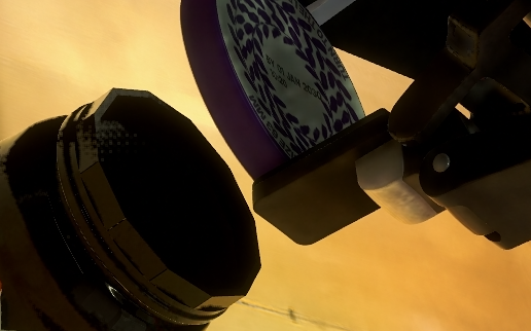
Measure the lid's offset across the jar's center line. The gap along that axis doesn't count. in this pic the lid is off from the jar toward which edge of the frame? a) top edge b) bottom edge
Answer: a

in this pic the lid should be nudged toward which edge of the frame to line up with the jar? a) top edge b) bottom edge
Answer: b

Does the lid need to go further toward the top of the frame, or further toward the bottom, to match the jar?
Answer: Further toward the bottom

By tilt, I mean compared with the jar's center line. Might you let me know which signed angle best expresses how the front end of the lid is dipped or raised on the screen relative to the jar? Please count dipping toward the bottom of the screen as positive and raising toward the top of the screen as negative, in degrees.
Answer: -5°

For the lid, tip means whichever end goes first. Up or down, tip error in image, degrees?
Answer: Up 5°

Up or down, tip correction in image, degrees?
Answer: Down 5°

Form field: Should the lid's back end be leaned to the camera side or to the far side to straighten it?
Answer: The back end should be leaned 3° to the camera side.

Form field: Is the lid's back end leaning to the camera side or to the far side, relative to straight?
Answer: The back end leans 3° to the far side.

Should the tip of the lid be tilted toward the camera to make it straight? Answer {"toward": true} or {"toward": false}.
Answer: {"toward": false}

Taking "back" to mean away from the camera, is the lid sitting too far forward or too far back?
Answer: too far forward

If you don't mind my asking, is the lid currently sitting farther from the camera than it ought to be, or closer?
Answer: closer
